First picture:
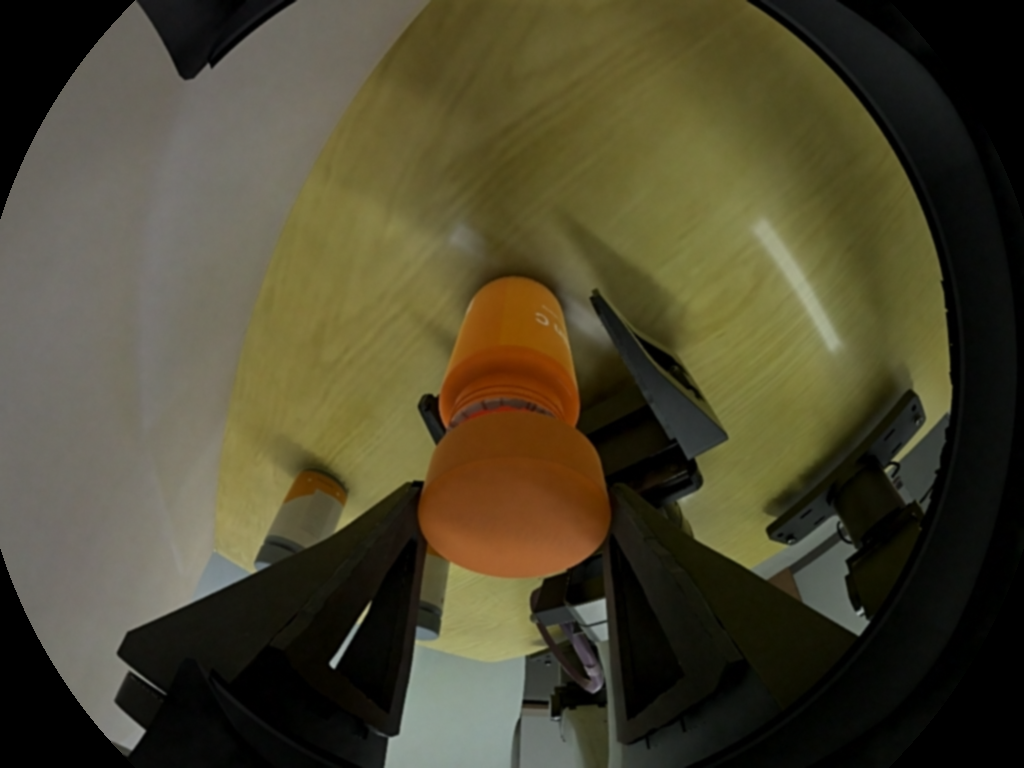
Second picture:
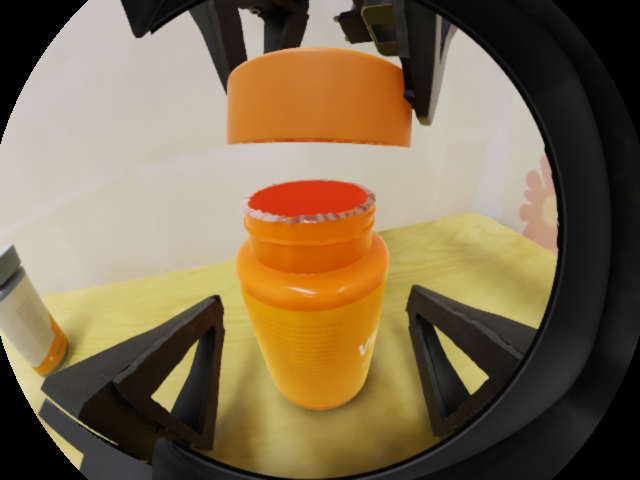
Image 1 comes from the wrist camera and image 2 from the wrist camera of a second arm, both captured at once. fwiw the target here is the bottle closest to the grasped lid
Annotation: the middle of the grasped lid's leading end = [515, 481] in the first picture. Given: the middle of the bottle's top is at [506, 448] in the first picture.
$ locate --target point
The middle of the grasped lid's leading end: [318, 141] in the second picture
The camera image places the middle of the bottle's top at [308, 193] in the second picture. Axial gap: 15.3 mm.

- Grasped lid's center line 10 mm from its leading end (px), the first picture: [514, 507]
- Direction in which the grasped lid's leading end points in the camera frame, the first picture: [0.02, -0.49, 0.87]
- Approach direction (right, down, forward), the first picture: [0.03, -0.57, 0.82]
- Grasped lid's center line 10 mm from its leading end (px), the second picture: [319, 107]
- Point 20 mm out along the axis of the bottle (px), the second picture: [305, 125]
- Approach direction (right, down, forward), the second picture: [0.04, 0.88, 0.47]
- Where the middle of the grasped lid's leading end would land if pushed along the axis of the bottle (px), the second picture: [320, 193]
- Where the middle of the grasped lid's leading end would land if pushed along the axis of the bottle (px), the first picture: [516, 445]

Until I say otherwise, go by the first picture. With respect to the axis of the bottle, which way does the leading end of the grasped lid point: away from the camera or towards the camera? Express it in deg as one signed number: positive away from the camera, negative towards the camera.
5

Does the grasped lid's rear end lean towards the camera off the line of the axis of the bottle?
Yes

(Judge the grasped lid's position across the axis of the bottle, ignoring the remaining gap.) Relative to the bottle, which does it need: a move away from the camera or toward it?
away

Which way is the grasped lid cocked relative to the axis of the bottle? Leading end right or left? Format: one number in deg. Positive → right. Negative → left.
0

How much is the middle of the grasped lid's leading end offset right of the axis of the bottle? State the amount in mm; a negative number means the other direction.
3.1

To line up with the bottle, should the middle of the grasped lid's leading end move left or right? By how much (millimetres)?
3.1 mm left

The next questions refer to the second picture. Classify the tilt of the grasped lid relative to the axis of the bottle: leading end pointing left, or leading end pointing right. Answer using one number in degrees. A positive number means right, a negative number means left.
-3

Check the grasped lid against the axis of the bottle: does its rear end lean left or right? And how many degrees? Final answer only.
3° right

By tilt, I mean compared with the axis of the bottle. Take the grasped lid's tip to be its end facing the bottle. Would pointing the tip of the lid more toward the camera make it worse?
Yes

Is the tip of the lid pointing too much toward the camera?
Yes
